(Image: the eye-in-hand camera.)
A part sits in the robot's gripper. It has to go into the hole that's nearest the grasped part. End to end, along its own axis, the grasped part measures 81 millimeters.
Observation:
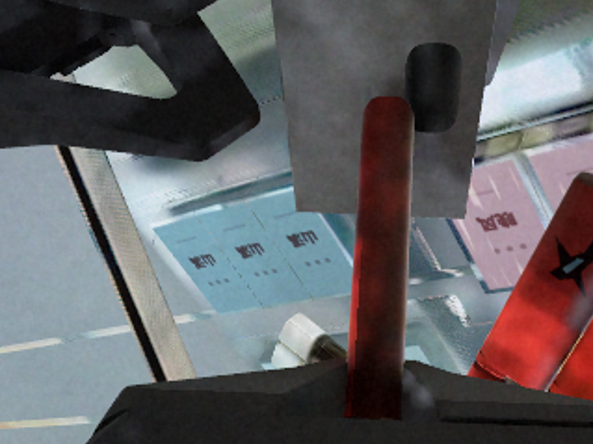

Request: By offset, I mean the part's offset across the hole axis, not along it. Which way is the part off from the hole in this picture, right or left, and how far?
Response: Left, 8 mm
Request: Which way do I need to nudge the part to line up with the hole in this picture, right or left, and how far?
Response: Right, 8 mm
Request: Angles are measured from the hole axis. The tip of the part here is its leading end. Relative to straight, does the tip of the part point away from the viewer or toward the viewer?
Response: toward
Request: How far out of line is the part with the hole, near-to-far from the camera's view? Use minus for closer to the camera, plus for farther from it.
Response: +6 mm
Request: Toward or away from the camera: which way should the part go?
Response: Toward the camera
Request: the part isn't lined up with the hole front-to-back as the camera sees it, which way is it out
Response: back, away from the camera
